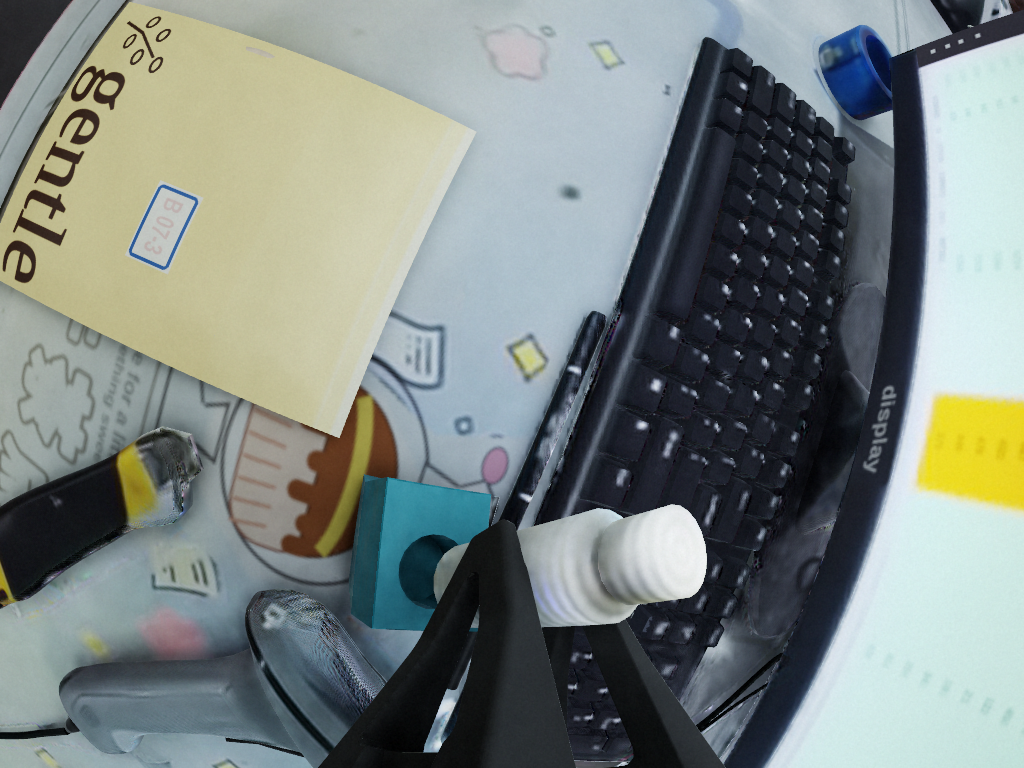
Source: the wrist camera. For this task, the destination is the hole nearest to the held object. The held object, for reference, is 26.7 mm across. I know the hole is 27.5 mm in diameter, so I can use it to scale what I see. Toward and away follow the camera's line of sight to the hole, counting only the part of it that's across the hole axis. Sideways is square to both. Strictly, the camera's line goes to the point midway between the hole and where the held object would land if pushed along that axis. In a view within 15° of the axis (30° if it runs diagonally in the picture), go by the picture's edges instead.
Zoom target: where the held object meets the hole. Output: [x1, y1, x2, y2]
[330, 298, 800, 768]
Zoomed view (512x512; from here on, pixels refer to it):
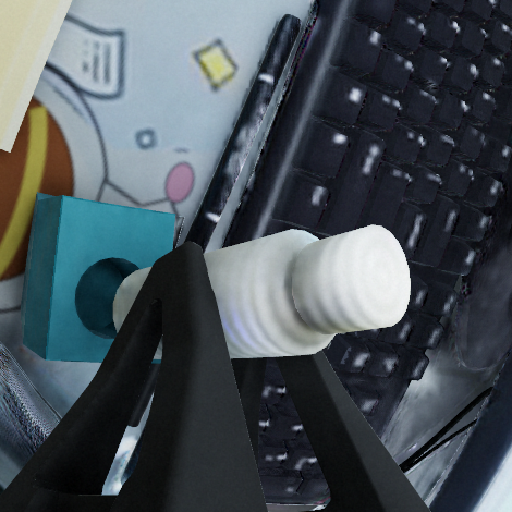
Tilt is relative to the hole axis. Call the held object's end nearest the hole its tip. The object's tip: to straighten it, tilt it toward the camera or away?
Away, by 3°.
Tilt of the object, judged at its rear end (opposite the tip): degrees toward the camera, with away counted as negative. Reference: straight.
-3°
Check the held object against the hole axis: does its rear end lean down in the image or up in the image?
up
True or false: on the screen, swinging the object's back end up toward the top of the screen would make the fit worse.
True
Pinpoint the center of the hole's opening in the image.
[114, 298]
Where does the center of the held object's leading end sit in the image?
[150, 313]
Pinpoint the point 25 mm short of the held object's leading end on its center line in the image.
[203, 307]
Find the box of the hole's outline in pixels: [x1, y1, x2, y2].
[74, 257, 151, 339]
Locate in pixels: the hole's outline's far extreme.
[150, 307]
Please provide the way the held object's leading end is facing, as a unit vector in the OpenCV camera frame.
[-0.60, 0.38, 0.70]
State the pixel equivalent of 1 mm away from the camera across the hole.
2.8
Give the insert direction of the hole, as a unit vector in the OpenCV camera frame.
[-0.54, 0.24, 0.81]
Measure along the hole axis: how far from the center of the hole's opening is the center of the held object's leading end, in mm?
25.7 mm
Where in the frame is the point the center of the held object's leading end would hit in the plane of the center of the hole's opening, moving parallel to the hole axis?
[114, 304]
